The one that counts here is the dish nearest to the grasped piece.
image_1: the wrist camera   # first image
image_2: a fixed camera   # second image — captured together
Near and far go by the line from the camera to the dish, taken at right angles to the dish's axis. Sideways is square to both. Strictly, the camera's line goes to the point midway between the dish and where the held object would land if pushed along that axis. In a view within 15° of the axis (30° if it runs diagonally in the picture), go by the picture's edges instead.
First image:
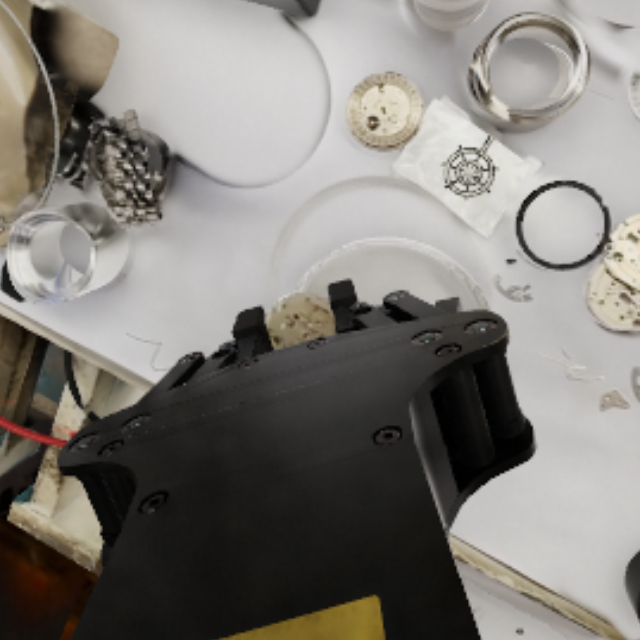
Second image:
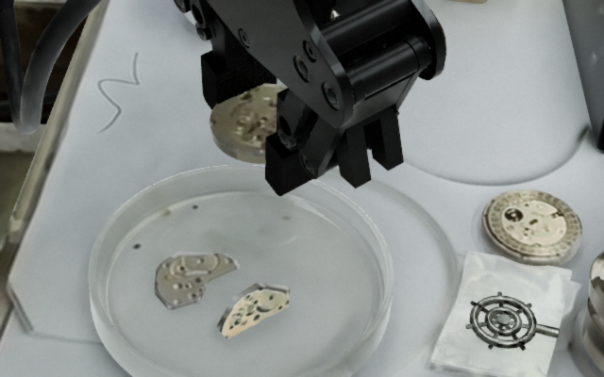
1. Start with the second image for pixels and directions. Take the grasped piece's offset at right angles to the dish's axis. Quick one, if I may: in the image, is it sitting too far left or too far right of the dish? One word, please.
right
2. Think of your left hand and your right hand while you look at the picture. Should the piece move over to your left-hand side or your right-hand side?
It should move over to the left-hand side.
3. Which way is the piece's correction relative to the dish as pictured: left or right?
Left
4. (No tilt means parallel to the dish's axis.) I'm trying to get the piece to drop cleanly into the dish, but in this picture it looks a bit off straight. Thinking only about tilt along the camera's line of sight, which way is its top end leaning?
Toward the camera
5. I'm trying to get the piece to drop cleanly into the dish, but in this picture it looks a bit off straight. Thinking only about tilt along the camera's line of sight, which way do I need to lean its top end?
Away from the camera
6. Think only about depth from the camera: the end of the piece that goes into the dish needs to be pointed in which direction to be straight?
Toward the camera
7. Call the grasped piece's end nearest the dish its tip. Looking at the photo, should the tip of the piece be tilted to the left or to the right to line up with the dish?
To the left.
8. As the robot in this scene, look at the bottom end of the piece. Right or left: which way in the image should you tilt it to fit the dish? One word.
left
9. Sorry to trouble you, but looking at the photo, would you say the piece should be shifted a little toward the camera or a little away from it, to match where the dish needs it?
toward
